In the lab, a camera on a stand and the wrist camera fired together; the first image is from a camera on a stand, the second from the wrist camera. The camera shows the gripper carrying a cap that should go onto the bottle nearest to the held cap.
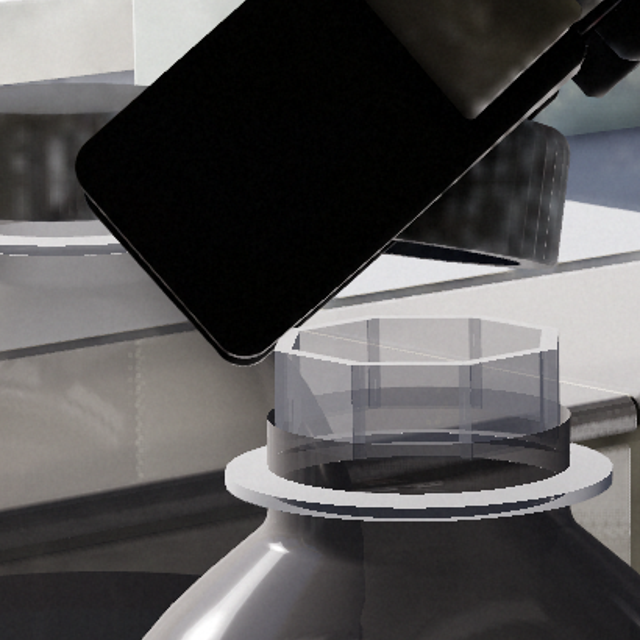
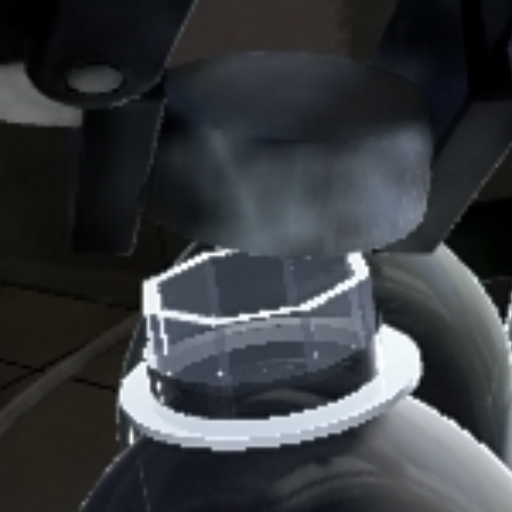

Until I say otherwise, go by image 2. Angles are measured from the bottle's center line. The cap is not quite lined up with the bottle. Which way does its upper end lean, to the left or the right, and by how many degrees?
To the right, 13°

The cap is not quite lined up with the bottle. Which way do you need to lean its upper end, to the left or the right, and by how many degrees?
To the left, 13°

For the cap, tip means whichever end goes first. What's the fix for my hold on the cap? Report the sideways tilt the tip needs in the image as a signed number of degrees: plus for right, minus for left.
13°

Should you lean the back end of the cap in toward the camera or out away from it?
away

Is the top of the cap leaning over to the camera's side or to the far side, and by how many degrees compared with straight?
To the camera's side, 7 degrees.

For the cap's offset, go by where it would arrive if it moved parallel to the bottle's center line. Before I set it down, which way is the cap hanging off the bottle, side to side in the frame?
Right

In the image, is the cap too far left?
No

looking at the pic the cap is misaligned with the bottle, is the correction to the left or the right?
to the left

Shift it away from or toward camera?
Toward

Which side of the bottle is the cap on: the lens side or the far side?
the far side

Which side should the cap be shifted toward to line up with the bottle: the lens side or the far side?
the lens side
